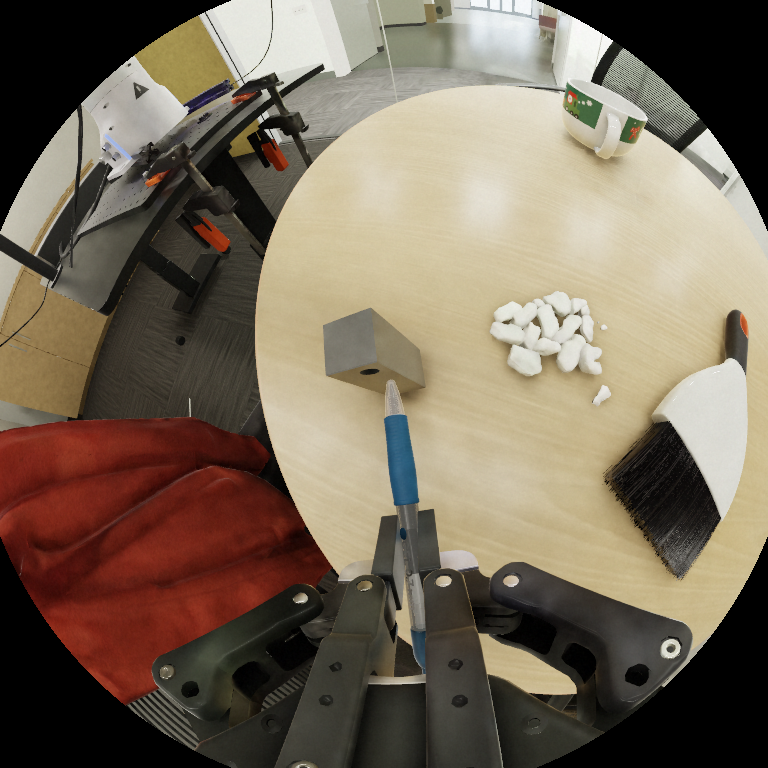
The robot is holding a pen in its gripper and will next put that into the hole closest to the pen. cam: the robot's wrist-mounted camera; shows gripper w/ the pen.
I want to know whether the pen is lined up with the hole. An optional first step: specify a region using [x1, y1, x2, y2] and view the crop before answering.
[330, 340, 430, 440]
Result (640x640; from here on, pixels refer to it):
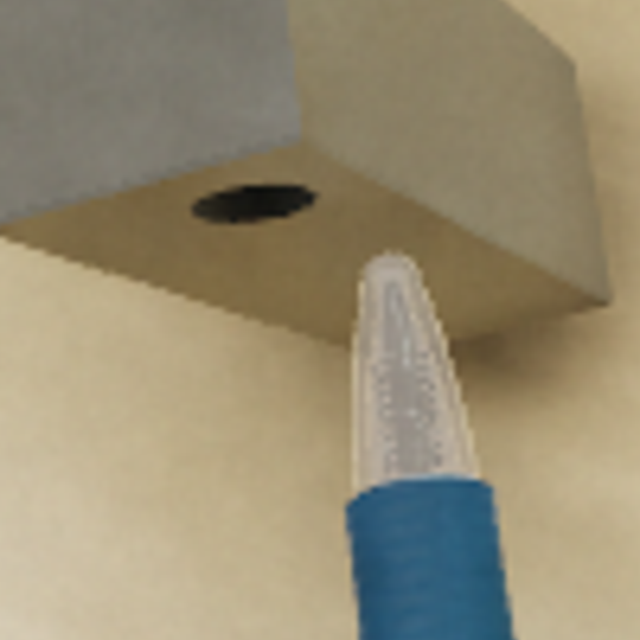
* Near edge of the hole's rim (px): x=249, y=185
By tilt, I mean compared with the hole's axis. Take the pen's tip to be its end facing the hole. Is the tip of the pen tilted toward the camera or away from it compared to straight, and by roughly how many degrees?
Away from the camera, 10°
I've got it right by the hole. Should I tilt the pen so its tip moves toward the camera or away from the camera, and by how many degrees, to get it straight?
Tip toward the camera, 10°
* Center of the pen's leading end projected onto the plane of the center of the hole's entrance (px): x=380, y=201
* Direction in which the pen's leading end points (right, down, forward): [-0.12, -0.91, 0.40]
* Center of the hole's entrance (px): x=254, y=204
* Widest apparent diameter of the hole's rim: 127 px
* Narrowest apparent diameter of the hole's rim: 37 px
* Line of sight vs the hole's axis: 73 degrees
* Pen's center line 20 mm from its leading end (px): x=424, y=518
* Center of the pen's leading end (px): x=388, y=262
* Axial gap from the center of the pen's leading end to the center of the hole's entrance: 4.8 mm
